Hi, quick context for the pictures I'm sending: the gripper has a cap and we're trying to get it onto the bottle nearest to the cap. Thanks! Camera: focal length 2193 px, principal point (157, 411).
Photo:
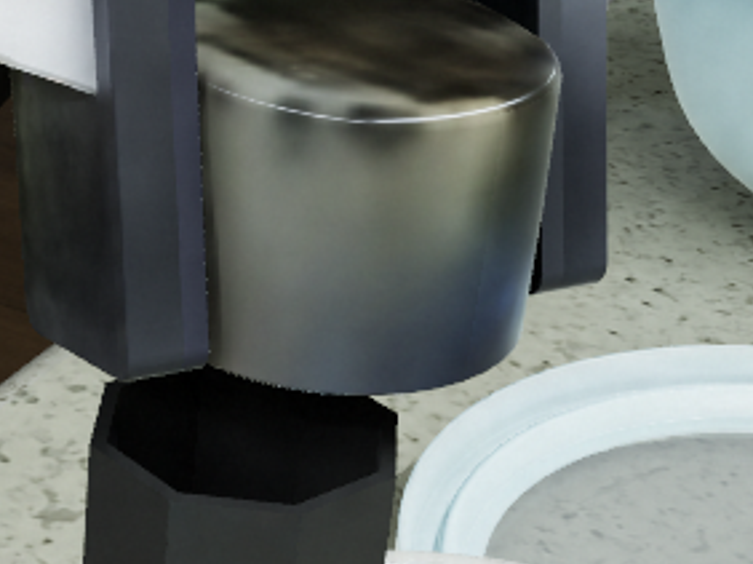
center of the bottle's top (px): (246, 428)
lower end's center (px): (328, 306)
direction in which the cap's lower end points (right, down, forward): [-0.06, 0.86, 0.51]
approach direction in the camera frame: [-0.06, 0.86, 0.50]
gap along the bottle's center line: 9.4 mm
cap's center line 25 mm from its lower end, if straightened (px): (359, 35)
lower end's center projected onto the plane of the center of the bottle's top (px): (318, 399)

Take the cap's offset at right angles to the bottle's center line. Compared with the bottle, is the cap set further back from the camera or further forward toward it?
Further back

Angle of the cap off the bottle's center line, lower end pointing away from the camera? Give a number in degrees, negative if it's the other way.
0

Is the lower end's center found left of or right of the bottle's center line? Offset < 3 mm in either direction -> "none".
right

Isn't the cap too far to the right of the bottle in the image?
Yes
